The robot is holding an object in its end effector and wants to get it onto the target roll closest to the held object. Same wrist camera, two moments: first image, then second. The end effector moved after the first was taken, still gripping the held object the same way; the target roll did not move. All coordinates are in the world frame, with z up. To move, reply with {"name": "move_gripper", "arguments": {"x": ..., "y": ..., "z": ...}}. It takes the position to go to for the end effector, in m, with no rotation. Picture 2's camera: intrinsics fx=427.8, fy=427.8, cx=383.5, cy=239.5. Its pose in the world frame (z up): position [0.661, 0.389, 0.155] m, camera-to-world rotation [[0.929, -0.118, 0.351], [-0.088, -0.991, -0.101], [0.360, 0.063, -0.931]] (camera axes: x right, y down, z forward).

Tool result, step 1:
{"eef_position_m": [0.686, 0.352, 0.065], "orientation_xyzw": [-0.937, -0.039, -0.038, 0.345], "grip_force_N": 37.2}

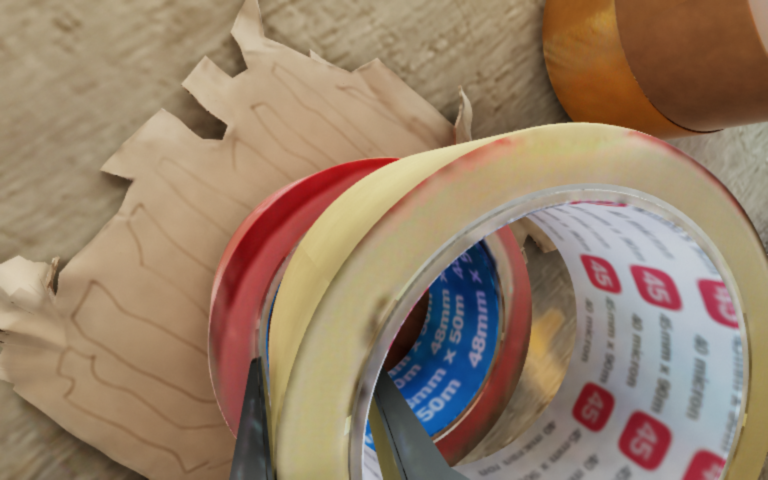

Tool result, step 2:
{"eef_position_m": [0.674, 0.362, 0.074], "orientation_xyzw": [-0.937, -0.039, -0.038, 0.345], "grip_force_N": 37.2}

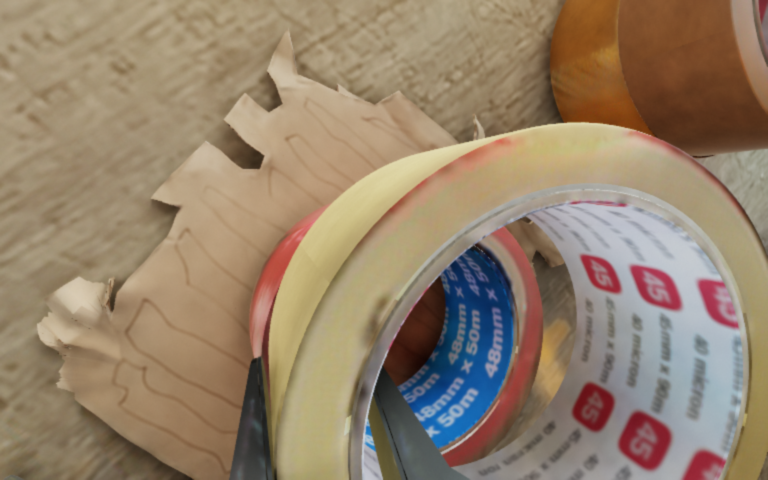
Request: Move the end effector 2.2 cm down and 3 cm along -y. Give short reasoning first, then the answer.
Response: Now at [0.674, 0.362, 0.074]
Move by [0.000, -0.030, -0.022]
x: 0.674 + 0.000 = 0.674
y: 0.362 - 0.030 = 0.332
z: 0.074 - 0.022 = 0.052
=> {"name": "move_gripper", "arguments": {"x": 0.674, "y": 0.332, "z": 0.052}}

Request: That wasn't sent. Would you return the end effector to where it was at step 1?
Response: {"name": "move_gripper", "arguments": {"x": 0.686, "y": 0.352, "z": 0.065}}
